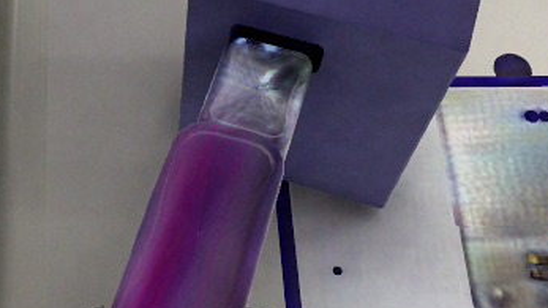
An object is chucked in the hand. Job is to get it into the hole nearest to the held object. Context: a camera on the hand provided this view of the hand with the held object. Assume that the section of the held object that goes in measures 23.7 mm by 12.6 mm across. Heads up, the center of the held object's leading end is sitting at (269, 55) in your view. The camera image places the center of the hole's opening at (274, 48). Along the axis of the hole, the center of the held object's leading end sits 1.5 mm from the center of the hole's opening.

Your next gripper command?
Tilt the object's tail end 7 degrees farther from the camera, pivoting on its leading end. Shift the object 1 mm right and 2 mm closer to the camera. Then guide it straight in.
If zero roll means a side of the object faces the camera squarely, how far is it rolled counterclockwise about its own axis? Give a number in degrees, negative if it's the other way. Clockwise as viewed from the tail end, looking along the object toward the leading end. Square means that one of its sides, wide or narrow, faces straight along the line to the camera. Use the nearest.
4
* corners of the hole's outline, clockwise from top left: (231, 21), (325, 46), (317, 75), (227, 50)
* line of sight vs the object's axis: 50 degrees
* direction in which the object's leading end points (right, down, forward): [0.35, -0.78, 0.51]
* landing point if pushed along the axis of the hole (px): (271, 51)
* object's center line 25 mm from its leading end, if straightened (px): (244, 134)
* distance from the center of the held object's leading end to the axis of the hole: 2 mm
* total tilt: 7 degrees
